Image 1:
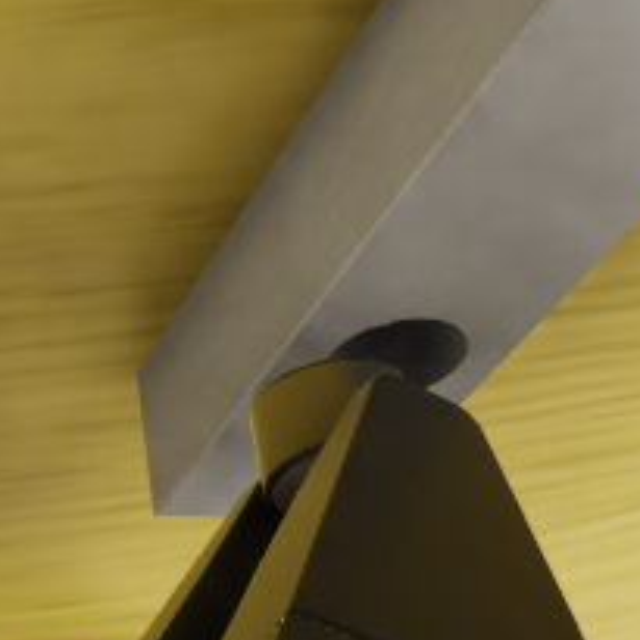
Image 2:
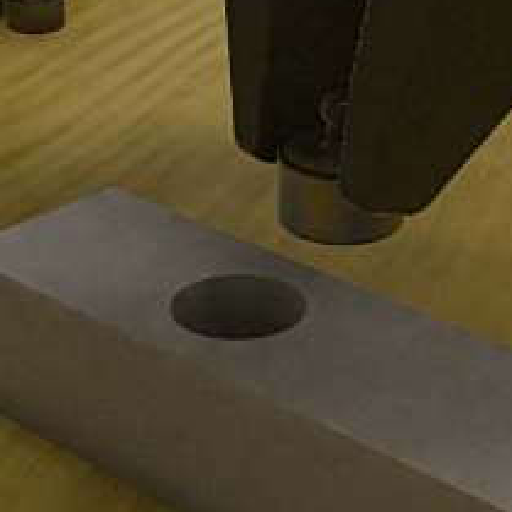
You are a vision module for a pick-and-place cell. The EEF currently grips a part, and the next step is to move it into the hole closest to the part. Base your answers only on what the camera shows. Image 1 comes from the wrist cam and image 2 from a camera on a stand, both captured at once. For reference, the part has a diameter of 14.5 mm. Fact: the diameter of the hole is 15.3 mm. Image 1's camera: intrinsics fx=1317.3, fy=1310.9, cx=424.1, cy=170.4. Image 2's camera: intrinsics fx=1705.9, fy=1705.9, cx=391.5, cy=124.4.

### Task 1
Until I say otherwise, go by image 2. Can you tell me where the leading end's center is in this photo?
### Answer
(341, 218)

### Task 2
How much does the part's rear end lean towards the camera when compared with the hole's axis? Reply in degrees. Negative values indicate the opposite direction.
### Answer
1

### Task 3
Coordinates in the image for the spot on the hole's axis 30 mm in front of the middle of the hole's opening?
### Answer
(237, 53)

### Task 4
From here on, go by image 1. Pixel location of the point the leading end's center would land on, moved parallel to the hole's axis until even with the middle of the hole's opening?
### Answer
(311, 324)

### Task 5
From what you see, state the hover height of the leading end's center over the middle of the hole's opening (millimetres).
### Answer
8 mm

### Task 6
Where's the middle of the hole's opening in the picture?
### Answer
(395, 360)

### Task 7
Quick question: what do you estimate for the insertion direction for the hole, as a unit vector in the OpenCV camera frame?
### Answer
[-0.23, -0.76, 0.61]

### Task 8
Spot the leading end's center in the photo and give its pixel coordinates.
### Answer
(327, 397)

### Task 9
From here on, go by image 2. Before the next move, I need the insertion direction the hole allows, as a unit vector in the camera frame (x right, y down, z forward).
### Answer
[-0.03, 0.93, 0.38]

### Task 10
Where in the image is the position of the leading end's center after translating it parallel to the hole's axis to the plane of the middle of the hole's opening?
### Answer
(339, 282)

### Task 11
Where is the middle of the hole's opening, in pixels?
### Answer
(238, 306)

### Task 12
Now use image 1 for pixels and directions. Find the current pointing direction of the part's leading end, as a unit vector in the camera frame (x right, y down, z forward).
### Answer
[-0.24, -0.76, 0.61]

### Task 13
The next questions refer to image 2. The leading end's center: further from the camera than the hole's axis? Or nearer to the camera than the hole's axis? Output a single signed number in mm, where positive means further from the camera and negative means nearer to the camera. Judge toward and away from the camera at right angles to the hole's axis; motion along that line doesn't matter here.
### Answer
6

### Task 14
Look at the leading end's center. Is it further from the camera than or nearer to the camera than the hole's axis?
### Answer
further

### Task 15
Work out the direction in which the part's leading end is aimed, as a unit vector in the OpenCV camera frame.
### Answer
[-0.03, 0.92, 0.39]

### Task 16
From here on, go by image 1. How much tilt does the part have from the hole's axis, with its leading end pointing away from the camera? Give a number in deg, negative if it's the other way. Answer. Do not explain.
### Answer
0
